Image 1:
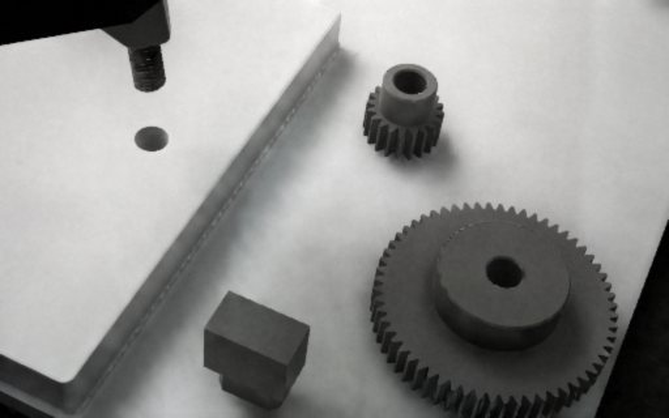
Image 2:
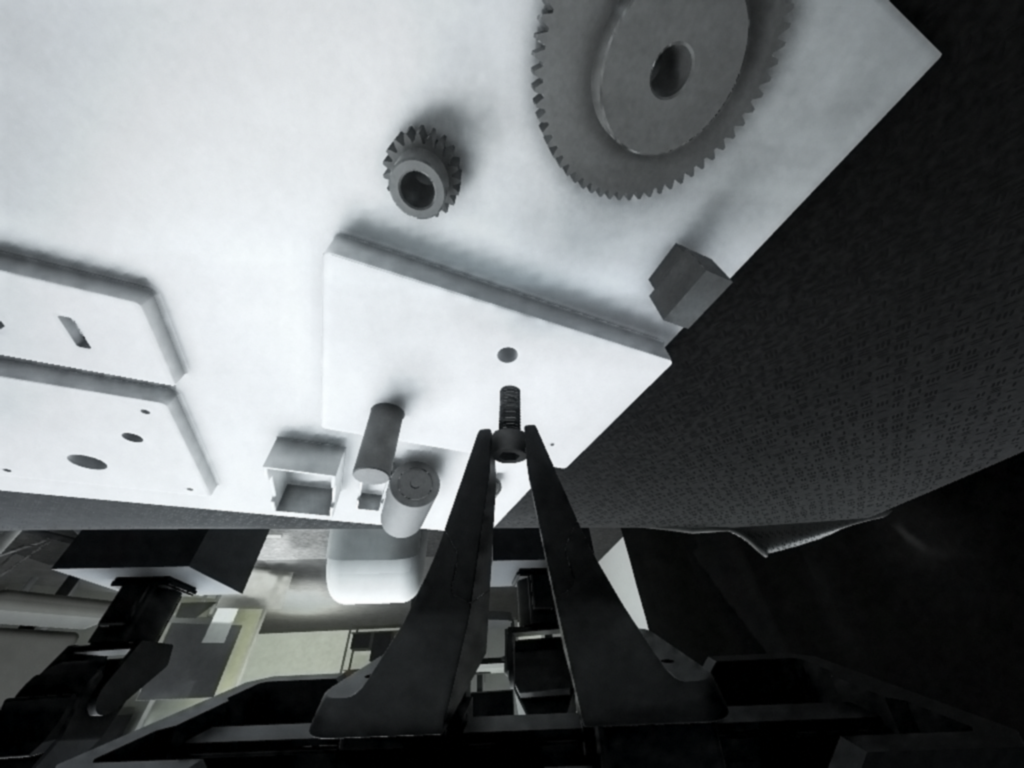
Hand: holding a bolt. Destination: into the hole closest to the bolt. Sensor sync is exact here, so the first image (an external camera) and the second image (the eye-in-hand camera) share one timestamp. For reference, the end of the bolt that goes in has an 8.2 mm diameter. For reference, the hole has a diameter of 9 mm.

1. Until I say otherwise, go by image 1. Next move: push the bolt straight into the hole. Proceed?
No. Tilt the bolt's tail end 6° right and 4° closer to the camera, pivoting on its leading end. Then push it straight in.
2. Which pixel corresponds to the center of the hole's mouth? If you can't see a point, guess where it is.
(151, 138)
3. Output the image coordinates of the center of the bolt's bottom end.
(150, 82)
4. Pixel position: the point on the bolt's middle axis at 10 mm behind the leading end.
(144, 51)
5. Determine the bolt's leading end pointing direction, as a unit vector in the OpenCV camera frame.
[0.02, 0.69, 0.72]
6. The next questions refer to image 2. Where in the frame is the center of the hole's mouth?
(507, 355)
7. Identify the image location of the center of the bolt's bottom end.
(510, 390)
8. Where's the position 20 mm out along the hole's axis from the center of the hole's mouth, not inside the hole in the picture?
(509, 388)
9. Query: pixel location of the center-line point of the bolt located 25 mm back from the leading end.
(509, 448)
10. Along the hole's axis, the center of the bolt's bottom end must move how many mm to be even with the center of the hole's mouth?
21 mm
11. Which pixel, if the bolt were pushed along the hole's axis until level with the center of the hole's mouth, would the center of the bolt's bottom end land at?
(507, 355)
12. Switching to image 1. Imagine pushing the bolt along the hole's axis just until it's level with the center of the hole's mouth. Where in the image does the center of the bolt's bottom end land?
(151, 138)
